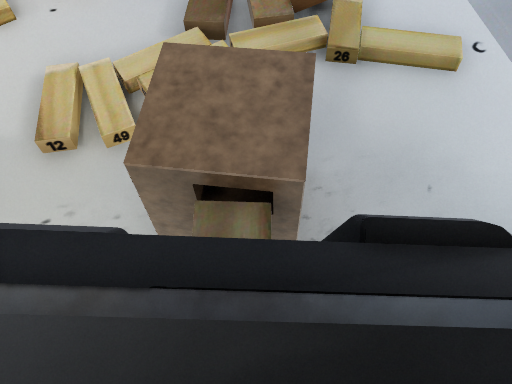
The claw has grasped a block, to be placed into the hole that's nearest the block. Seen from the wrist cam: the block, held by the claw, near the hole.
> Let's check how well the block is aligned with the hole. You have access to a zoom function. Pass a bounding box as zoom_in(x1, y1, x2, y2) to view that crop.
zoom_in(130, 120, 290, 280)
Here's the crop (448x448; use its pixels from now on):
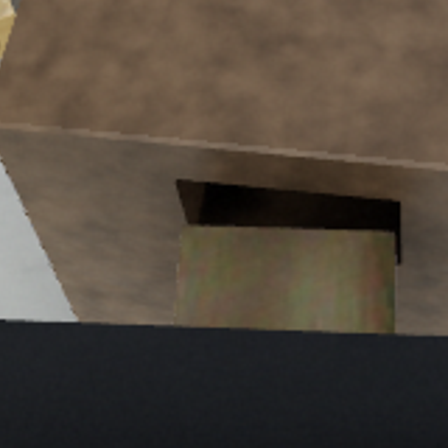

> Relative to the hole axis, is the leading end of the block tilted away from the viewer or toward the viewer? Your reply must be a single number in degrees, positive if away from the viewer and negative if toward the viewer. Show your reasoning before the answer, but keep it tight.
Leading end at (289, 251)
10 mm back along its center line: (286, 338)
If it were straight, that would be at (275, 334)
The difference has a component of 2.0 px away from the viewer
At about 3.92 px/mm, that's 2.0 / 3.92 = 0.5 mm
Its tail end leans asin(0.5 / 10) = 3° that way, so its leading end points toward the viewer
=> -3

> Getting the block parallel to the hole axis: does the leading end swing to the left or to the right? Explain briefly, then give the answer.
Leading end at (289, 251)
10 mm back along its center line: (286, 338)
If it were straight, that would be at (275, 334)
The difference has a component of 11.6 px to the right
At about 9.56 px/mm, that's 11.6 / 9.56 = 1.2 mm
Its tail end leans asin(1.2 / 10) = 7° that way, so its leading end points to the left
=> right

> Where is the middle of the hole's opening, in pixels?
(291, 223)

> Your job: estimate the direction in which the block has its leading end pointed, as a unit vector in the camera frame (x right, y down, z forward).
[0.01, -0.89, 0.45]

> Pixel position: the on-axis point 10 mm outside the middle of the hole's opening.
(277, 305)

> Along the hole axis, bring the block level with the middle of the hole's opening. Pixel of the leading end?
(294, 223)

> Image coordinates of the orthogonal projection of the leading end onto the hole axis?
(287, 251)
